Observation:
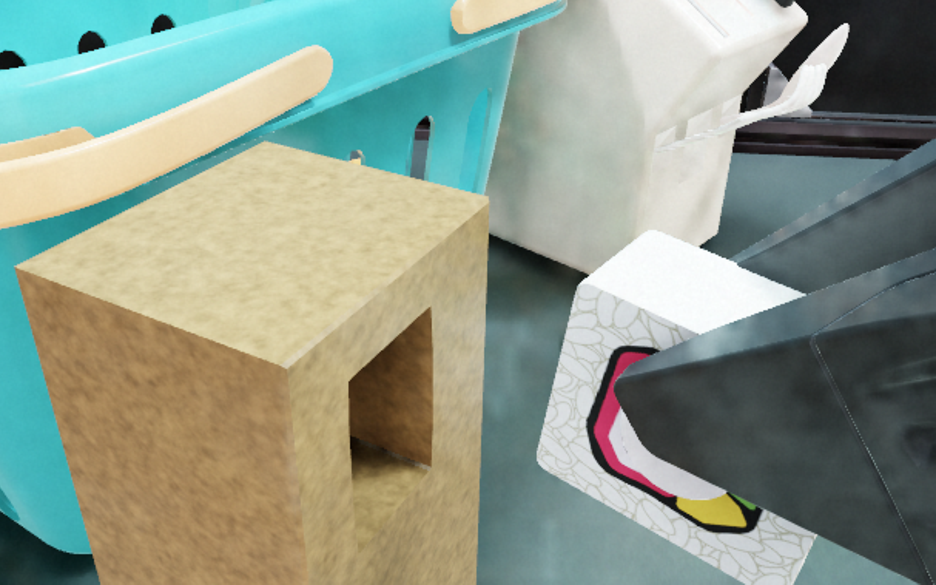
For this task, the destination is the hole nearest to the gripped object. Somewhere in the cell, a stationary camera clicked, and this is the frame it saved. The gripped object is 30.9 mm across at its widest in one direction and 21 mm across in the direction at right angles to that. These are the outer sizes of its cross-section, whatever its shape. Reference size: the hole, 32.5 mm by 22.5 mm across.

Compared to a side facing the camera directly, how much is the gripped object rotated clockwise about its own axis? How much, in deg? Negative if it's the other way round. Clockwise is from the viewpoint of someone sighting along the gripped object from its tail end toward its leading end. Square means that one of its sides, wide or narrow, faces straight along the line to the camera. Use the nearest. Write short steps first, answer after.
Across its leading end, its midline runs from (567, 428) to (613, 249)
Square to the camera, that would run from (540, 444) to (637, 245)
So it's rolled about 35° counterclockwise
Final answer: -35
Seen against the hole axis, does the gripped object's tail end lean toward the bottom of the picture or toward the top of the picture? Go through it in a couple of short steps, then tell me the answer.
Leading end at (589, 344)
10 mm back along its center line: (654, 376)
If it were straight, that would be at (658, 365)
The difference has a component of 11.5 px toward the bottom of the picture
At about 7.43 px/mm, that's 11.5 / 7.43 = 1.5 mm
Its tail end leans asin(1.5 / 10) = 9° that way, so its leading end points toward the top of the picture
Final answer: down
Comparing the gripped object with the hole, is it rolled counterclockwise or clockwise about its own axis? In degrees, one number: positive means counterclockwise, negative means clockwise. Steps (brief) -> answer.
Across its leading end, its midline runs from (567, 428) to (613, 249)
Matched to the hole, that would run from (569, 425) to (611, 251)
So it's rolled about 3° clockwise
Final answer: -3
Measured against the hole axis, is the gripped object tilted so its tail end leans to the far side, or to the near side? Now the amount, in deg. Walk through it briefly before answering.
Leading end at (589, 344)
10 mm back along its center line: (654, 376)
If it were straight, that would be at (658, 365)
The difference has a component of 0.2 px to the near side
At about 1.52 px/mm, that's 0.2 / 1.52 = 0.1 mm
Its tail end leans asin(0.1 / 10) = 1° that way, so its leading end points to the far side
Final answer: near side, 1 degree
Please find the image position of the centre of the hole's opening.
(394, 429)
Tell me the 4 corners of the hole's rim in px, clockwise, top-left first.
(346, 382), (432, 303), (432, 466), (356, 556)
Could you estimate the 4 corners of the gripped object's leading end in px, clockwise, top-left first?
(577, 277), (645, 224), (598, 396), (532, 463)
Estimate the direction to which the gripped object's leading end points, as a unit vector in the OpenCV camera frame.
[-0.82, -0.40, 0.42]
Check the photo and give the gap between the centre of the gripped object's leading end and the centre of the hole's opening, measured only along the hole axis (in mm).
25.1 mm
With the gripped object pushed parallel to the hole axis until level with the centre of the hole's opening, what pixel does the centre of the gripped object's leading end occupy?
(433, 296)
